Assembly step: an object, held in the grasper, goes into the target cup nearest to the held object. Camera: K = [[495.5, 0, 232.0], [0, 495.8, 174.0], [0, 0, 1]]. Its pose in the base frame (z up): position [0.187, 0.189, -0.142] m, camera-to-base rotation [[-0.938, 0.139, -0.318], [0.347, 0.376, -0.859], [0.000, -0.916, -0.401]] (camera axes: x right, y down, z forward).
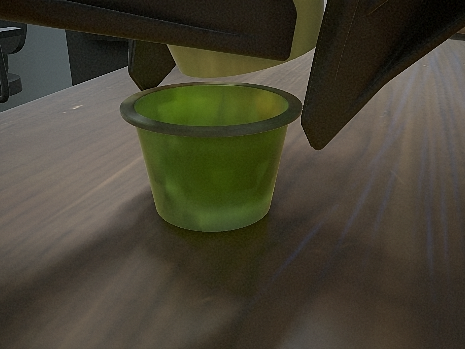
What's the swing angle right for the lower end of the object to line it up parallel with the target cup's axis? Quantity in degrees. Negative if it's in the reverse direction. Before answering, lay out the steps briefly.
Lower end at [249, 51]
10 mm back along its center line: [242, 16]
If it were straight, that would be at [250, 15]
The difference has a component of 8.0 px left
At about 3.54 px/mm, that's 8.0 / 3.54 = 2.3 mm
Its back end leans asin(2.3 / 10) = 13° that way, so its lower end points right
Final answer: -13

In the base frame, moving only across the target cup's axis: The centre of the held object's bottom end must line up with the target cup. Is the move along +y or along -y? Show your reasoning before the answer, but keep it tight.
Move right ≈ -11.4 mm, along [-0.94, 0.34, 0.00]
Move to the far side ≈ 4.2 mm, along [-0.34, -0.94, 0.00]
y: -11.4 × 0.34 + 4.2 × -0.94 = -7.8 mm
Final answer: -y

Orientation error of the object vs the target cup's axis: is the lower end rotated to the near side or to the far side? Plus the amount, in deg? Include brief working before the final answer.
If it were straight, the object would be seen about 80° from end-on
It's seen about 75° from end-on
Its back end leans 80 - 75 = 5° to the near side, so its lower end points to the far side
Final answer: 5° to the far side

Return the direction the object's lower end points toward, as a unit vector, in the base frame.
[-0.24, 0.00, -0.97]

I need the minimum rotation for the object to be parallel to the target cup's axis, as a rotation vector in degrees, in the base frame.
[0, -14, 0]

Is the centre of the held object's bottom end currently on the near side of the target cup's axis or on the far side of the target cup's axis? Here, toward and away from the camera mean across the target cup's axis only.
near side

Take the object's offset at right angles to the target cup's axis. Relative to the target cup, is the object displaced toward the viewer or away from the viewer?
Toward the viewer

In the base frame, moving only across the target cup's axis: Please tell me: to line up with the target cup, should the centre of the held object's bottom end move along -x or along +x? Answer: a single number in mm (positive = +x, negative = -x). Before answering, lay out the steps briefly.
Move right ≈ -11.4 mm, along [-0.94, 0.34, 0.00]
Move to the far side ≈ 4.2 mm, along [-0.34, -0.94, 0.00]
x: -11.4 × -0.94 + 4.2 × -0.34 = 9.3 mm
Final answer: 9.3

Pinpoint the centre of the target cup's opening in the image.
[211, 101]

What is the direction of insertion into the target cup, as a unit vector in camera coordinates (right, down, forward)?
[0.00, 0.92, 0.40]

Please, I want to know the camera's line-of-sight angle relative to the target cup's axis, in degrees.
75

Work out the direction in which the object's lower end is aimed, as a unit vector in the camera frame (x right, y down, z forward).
[0.22, 0.86, 0.47]

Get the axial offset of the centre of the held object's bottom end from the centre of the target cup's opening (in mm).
16.3

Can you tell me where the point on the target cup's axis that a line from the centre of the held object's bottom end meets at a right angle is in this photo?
[210, 48]

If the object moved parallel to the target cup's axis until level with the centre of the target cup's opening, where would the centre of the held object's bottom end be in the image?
[248, 105]
